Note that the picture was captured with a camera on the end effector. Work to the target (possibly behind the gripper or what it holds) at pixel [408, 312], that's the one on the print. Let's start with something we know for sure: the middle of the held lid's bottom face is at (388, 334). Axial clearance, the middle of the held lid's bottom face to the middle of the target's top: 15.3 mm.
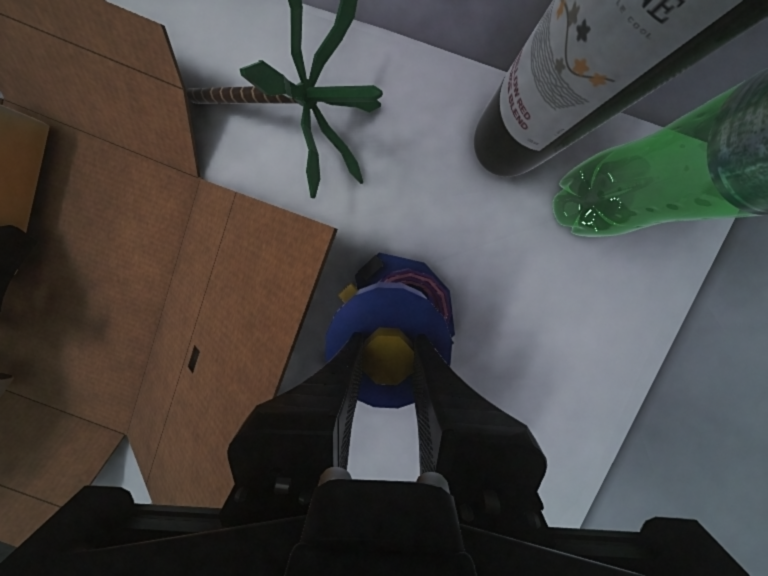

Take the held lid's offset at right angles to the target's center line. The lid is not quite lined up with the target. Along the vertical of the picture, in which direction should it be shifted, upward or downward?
Upward
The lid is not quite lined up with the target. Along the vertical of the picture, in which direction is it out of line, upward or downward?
Downward
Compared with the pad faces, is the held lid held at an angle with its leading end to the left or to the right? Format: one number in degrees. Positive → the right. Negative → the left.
0
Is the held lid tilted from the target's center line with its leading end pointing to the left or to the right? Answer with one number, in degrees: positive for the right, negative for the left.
0
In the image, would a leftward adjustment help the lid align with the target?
No
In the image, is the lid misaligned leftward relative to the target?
Yes
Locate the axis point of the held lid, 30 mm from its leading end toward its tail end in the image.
(388, 352)
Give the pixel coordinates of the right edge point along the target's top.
(451, 312)
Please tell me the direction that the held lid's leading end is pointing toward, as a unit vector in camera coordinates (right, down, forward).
[0.03, -0.14, 0.99]
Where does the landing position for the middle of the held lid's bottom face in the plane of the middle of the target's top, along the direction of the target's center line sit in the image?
(388, 327)
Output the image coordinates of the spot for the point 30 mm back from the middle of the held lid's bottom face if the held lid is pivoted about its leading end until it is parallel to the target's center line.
(388, 351)
